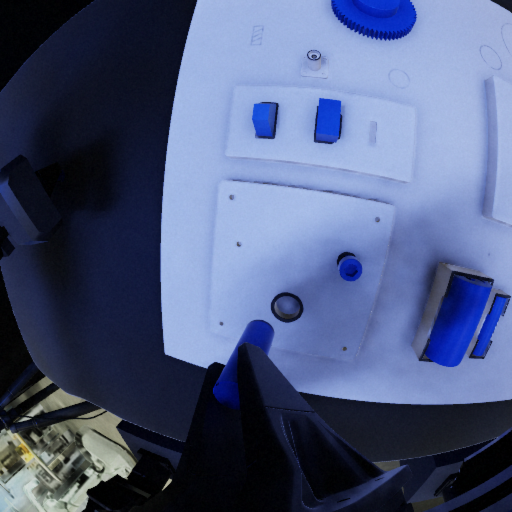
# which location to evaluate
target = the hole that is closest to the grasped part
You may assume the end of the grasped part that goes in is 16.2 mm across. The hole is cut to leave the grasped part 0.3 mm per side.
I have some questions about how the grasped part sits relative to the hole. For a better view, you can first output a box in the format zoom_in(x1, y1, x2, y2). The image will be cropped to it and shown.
zoom_in(190, 270, 350, 430)
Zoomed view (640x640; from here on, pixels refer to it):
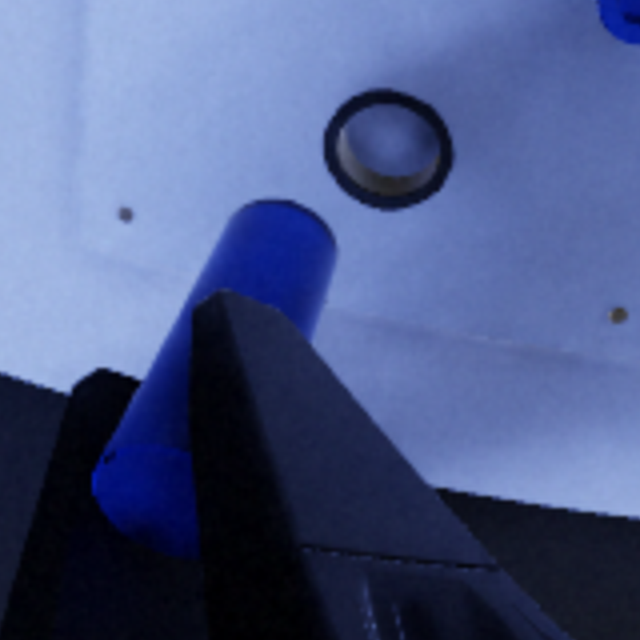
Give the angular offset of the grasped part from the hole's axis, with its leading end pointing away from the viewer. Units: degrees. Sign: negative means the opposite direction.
-1
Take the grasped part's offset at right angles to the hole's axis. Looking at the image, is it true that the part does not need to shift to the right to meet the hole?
No
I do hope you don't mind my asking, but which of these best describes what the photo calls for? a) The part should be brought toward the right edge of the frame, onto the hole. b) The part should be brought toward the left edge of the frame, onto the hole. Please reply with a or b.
a
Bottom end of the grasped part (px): (280, 247)
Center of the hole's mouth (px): (388, 152)
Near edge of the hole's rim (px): (405, 107)
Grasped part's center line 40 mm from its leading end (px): (196, 442)
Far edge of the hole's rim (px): (371, 194)
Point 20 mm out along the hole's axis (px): (370, 209)
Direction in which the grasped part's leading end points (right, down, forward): [0.23, -0.25, 0.94]
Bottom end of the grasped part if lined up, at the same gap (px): (354, 258)
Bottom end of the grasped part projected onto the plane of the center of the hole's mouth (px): (327, 144)
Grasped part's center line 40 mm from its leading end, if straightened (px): (190, 435)
